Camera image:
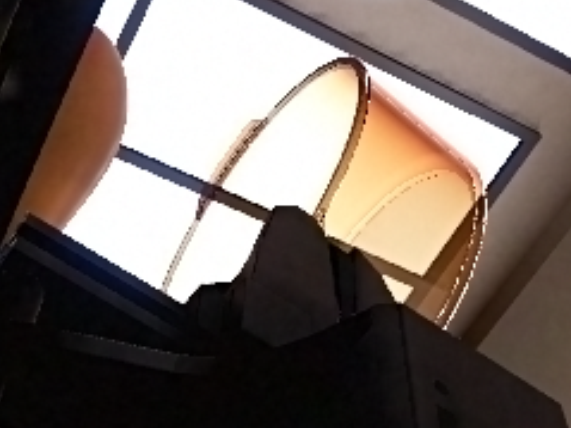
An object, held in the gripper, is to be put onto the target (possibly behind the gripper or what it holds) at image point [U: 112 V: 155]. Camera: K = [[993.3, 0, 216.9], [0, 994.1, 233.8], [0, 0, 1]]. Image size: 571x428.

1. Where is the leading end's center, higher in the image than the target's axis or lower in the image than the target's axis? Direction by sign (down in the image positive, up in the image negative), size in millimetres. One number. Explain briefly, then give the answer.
Leading end at [245, 213], target at [112, 155]
Gap along the axis ≈ 34.3 mm
Pushed straight on, it lands at [107, 153]
Its miss has a component of 0.4 px up in the image
Scale that way ≈ 4.69 px/mm
Offset = 0.4 / 4.69 = 0.1 mm
Final answer: -0.1
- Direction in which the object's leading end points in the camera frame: [-0.82, -0.51, -0.25]
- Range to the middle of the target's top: 20.9 cm
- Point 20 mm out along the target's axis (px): [198, 193]
